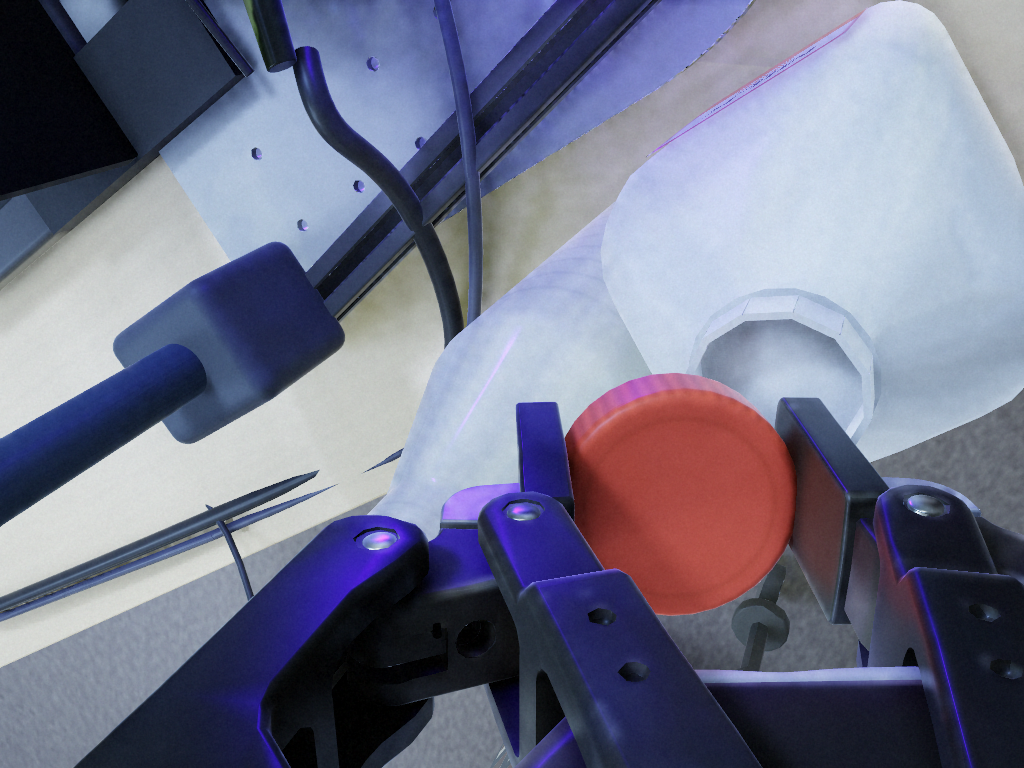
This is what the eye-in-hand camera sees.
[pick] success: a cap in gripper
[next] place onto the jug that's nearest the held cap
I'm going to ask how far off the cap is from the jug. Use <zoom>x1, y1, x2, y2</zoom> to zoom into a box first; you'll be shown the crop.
<zoom>430, 238, 960, 768</zoom>
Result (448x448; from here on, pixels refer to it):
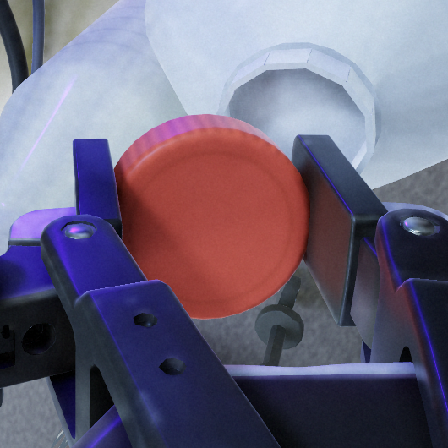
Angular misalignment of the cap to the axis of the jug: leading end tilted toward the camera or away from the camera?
Away
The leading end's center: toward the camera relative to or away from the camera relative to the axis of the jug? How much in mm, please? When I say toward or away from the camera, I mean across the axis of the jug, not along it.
12.2 mm away
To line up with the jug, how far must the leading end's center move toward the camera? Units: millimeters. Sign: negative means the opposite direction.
12.2
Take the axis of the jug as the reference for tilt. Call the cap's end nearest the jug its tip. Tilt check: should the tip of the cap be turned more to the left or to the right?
right
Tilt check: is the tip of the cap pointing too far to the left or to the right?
left
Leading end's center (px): (199, 204)
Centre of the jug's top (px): (291, 134)
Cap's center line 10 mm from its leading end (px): (207, 223)
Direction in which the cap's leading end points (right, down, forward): [-0.01, -0.27, 0.96]
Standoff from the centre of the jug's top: 21.4 mm
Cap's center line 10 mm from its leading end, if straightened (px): (187, 229)
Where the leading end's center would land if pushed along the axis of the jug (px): (220, 159)
